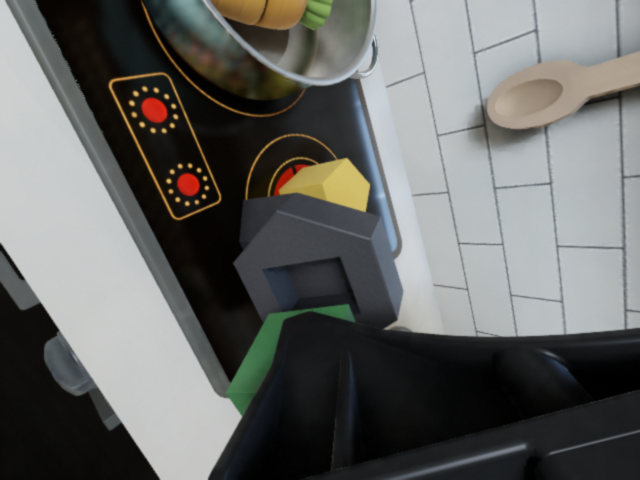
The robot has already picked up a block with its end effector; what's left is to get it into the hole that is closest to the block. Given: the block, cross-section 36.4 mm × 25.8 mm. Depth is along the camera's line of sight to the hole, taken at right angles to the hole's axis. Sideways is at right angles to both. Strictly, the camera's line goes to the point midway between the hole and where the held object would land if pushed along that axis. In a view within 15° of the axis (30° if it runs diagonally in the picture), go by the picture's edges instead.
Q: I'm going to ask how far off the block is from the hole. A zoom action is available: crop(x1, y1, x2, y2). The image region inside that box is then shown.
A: crop(190, 160, 430, 400)
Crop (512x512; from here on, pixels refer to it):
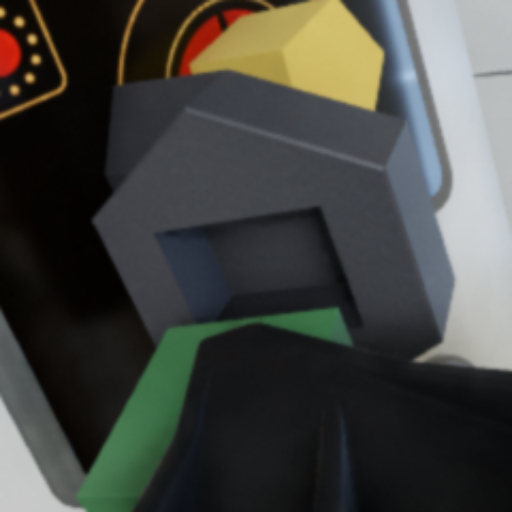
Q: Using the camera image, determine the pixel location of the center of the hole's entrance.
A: (256,279)
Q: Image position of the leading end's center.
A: (272,367)
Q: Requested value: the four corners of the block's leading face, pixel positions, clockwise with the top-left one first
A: (168,327), (338,307), (379,408), (217,418)
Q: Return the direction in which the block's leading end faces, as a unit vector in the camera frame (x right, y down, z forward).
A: [0.25, -0.50, 0.83]
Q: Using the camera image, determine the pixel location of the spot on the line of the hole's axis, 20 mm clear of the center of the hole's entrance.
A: (219,340)
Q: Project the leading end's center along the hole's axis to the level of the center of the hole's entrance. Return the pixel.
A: (294,323)
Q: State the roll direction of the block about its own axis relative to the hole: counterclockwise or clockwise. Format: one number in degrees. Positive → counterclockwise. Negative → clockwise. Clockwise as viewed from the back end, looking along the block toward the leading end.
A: -1
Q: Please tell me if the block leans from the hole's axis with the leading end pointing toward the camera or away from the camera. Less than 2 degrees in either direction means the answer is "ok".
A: ok
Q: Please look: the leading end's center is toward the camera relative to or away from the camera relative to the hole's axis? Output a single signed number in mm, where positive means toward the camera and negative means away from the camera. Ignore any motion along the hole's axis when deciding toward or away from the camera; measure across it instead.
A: -5.7
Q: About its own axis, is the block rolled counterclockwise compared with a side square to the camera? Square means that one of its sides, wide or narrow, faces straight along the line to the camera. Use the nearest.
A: Yes
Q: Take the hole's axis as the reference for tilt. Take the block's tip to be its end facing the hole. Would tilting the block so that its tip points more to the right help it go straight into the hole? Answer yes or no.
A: yes
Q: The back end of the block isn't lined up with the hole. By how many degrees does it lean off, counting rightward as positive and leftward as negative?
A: +5°
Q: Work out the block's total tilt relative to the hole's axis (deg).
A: 5
